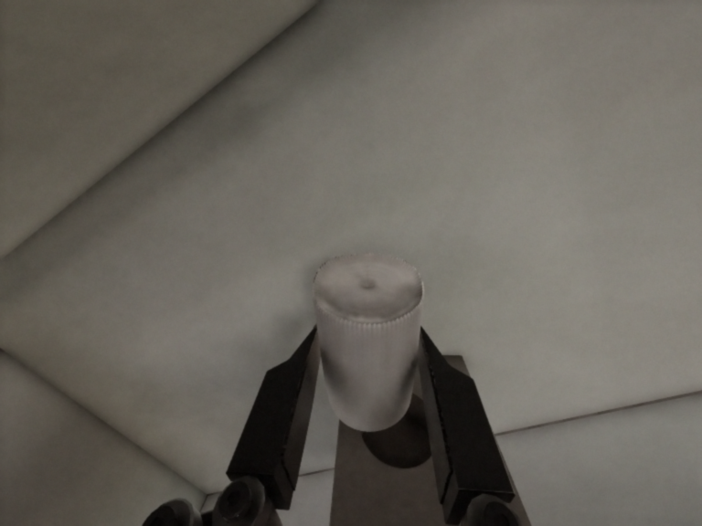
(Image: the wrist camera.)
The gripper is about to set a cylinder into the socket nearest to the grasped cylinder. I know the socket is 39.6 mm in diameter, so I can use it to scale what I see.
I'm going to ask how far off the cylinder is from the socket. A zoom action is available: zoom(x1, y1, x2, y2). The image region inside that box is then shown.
zoom(190, 146, 570, 526)
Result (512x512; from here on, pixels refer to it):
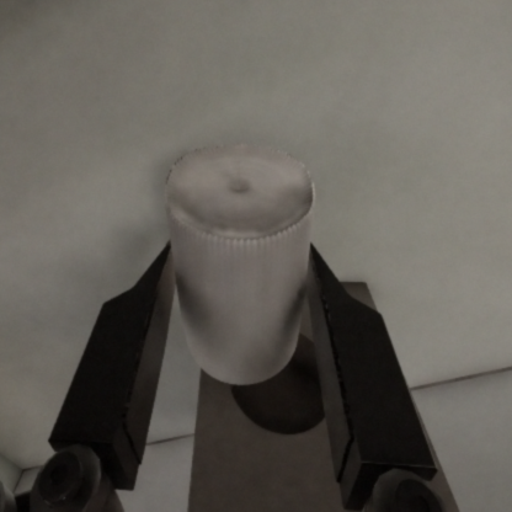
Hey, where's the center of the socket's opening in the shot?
(280, 373)
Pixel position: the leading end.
(240, 326)
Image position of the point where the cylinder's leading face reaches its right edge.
(297, 333)
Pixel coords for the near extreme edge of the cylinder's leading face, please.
(235, 387)
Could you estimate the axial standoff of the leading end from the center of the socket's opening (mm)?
26 mm
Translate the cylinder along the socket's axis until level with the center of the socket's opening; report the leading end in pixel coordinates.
(240, 372)
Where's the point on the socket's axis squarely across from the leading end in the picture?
(284, 327)
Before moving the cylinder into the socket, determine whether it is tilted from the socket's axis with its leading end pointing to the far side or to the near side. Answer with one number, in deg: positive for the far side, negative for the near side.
7
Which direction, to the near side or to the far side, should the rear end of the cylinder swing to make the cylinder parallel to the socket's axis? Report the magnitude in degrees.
Far side, 7°
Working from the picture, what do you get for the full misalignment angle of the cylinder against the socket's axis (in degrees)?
7°
